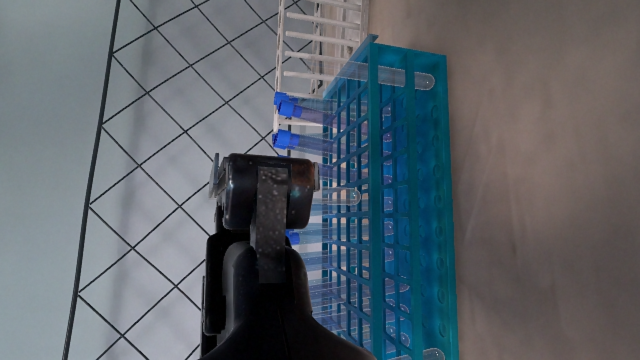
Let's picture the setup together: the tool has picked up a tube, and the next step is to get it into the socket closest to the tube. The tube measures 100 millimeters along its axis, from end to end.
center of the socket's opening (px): (363, 197)
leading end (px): (359, 197)
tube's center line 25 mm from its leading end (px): (326, 195)
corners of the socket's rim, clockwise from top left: (358, 185), (369, 182), (369, 210), (358, 211)
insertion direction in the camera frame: [0.96, 0.04, 0.28]
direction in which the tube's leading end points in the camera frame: [0.94, 0.06, 0.33]
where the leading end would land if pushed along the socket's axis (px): (361, 197)
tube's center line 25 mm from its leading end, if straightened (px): (325, 196)

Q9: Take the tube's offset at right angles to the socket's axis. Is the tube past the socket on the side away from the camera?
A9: Yes

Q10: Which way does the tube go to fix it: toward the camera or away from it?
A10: Toward the camera, 2.9 mm.

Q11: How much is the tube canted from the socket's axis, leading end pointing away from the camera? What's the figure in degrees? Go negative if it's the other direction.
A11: 3

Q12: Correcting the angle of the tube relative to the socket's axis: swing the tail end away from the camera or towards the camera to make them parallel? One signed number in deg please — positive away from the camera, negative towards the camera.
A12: 3
